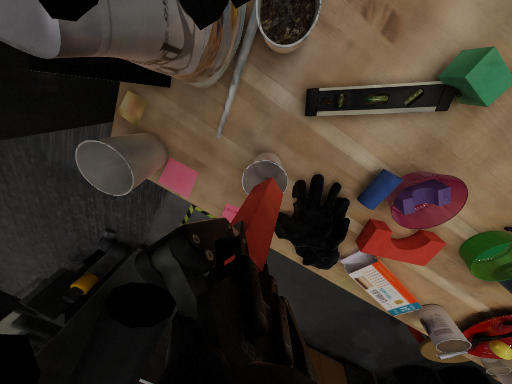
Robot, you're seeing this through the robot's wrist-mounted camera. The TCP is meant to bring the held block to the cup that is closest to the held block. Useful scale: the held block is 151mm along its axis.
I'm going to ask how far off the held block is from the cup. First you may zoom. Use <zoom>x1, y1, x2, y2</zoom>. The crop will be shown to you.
<zoom>190, 130, 320, 260</zoom>
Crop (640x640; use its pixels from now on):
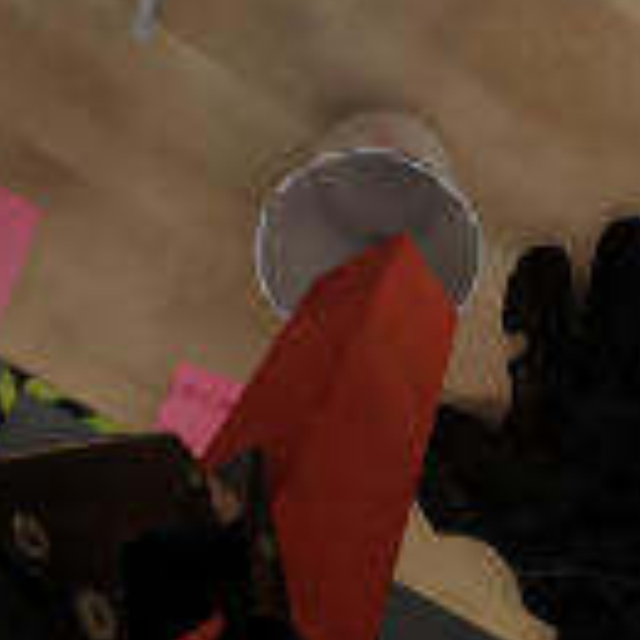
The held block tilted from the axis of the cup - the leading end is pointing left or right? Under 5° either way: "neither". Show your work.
Leading end at x=386, y=297
50 mm back along its center line: x=352, y=374
If it were straight, that would be at x=376, y=379
The difference has a component of 24.3 px left
At about 3.56 px/mm, that's 24.3 / 3.56 = 6.8 mm
Its rear end leans asin(6.8 / 50) = 8° that way, so its leading end points right
Final answer: Right
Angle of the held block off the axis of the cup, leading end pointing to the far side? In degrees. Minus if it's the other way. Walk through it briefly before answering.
Leading end at x=386, y=297
50 mm back along its center line: x=352, y=374
If it were straight, that would be at x=376, y=379
The difference has a component of 1.1 px to the near side
At about 2.98 px/mm, that's 1.1 / 2.98 = 0.4 mm
Its rear end leans asin(0.4 / 50) = 0° that way
Final answer: 0
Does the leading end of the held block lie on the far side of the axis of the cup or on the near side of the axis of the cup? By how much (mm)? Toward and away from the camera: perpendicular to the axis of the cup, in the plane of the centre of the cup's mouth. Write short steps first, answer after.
Leading end at x=386, y=297, cup at x=366, y=260
Gap along the axis ≈ 15.4 mm
Pushed straight in, it lands at x=389, y=276
Its miss has a component of 12.8 px to the far side
Scale that way ≈ 2.6 px/mm
Offset = 12.8 / 2.6 = 4.9 mm
Final answer: 4.9 mm to the far side
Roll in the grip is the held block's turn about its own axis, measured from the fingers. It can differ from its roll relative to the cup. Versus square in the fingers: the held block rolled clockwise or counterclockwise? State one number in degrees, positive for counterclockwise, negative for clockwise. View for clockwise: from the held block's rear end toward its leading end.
1
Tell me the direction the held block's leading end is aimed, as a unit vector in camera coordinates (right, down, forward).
[0.25, -0.44, 0.86]
